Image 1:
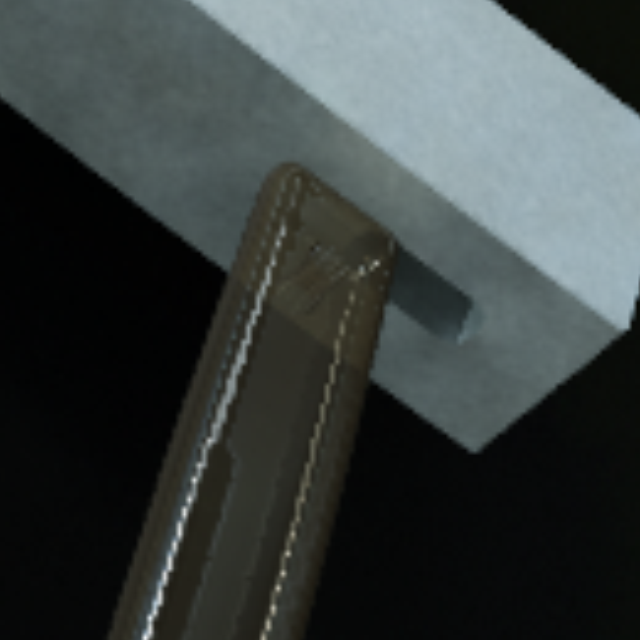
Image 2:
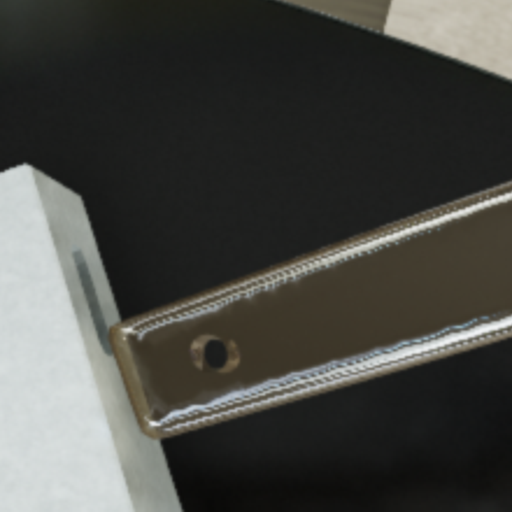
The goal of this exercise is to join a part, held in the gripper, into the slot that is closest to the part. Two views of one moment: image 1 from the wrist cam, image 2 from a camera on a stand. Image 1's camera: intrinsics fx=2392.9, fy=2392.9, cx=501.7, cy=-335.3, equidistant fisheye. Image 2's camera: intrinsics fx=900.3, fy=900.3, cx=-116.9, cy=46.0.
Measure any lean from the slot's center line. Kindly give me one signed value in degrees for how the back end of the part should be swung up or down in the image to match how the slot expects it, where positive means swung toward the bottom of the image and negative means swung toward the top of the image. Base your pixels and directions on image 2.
+4°

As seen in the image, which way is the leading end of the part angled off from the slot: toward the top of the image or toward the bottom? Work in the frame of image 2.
bottom

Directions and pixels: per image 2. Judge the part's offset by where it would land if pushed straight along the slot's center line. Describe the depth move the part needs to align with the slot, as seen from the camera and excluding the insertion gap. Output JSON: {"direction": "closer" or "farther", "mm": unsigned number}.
{"direction": "farther", "mm": 5}

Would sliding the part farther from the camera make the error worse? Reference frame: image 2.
No

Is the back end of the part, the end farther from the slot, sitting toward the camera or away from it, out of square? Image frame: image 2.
Toward the camera

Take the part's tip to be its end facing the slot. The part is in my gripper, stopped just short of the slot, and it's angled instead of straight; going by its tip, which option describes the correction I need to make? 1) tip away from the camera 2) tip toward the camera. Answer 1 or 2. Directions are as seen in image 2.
2

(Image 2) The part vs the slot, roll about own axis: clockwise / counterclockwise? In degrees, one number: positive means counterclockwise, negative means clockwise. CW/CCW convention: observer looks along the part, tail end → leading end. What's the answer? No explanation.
-1
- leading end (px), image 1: (332, 207)
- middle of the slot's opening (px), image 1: (413, 287)
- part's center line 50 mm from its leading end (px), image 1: (245, 515)
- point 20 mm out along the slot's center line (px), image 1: (365, 409)
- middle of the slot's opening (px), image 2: (92, 298)
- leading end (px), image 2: (125, 383)
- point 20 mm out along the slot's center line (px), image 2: (222, 259)
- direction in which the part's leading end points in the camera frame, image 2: [-0.78, 0.46, 0.43]
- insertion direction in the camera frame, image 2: [-0.86, 0.38, 0.34]
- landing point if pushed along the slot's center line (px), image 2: (113, 387)
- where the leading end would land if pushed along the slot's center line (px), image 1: (337, 197)
